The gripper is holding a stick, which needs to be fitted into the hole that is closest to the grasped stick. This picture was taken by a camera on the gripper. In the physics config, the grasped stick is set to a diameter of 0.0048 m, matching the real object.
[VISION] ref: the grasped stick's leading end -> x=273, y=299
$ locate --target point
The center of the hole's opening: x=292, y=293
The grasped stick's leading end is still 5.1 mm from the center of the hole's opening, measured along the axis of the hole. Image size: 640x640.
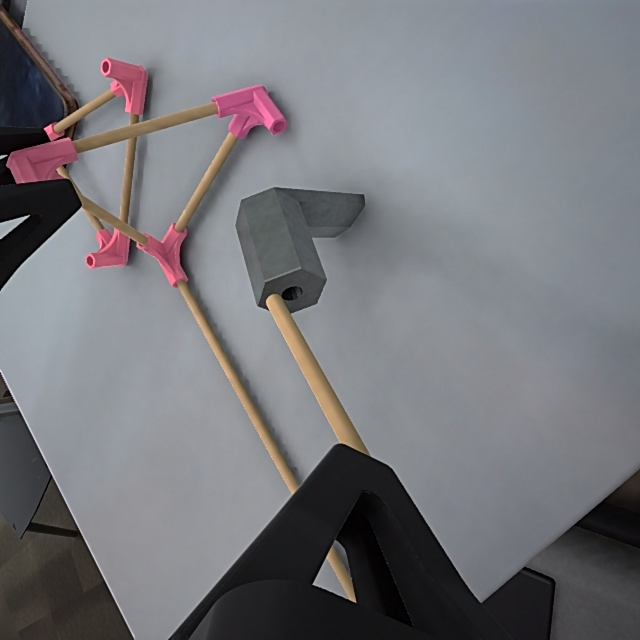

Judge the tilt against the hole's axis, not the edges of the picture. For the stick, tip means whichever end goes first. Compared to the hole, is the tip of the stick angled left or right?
Left.
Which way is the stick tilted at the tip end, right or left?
Left
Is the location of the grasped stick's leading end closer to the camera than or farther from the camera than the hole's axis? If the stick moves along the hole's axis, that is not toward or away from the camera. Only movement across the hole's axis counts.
Closer
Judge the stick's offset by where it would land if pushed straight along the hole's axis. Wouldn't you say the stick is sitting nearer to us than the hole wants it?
Yes
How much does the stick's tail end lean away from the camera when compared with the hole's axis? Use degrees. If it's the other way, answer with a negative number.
-10.0
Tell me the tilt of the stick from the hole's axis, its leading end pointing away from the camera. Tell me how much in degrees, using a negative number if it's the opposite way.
10.0
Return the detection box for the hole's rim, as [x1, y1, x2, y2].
[281, 286, 302, 300]
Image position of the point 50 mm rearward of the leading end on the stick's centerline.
x=342, y=426
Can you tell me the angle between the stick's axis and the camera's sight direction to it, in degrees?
43.6°
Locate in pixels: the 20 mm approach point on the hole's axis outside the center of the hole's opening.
x=308, y=346
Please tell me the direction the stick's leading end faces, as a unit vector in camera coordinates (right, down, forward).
[-0.39, -0.63, 0.68]
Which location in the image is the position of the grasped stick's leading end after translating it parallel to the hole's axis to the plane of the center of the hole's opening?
x=269, y=286
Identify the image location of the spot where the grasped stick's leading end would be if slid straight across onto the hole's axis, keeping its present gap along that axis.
x=296, y=306
